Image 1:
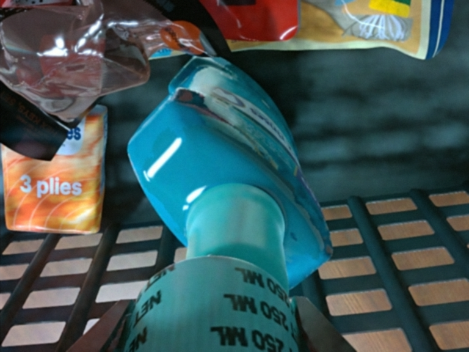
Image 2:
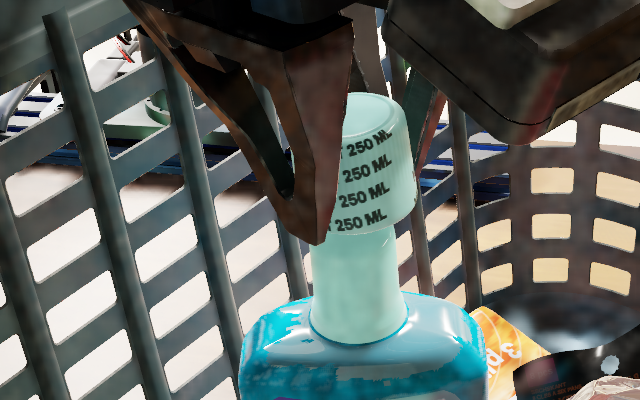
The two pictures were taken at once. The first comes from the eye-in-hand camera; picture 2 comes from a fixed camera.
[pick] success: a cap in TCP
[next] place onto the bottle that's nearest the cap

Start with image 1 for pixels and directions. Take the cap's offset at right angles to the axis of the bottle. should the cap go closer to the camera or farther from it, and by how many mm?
closer to the camera, 1 mm
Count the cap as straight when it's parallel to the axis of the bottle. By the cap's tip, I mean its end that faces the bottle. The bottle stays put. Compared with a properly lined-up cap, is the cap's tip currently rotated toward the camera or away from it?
The tip is rotated 4° toward the camera.
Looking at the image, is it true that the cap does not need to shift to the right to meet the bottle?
No
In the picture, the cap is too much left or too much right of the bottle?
Too much left
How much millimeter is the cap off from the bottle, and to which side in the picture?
5 mm to the left
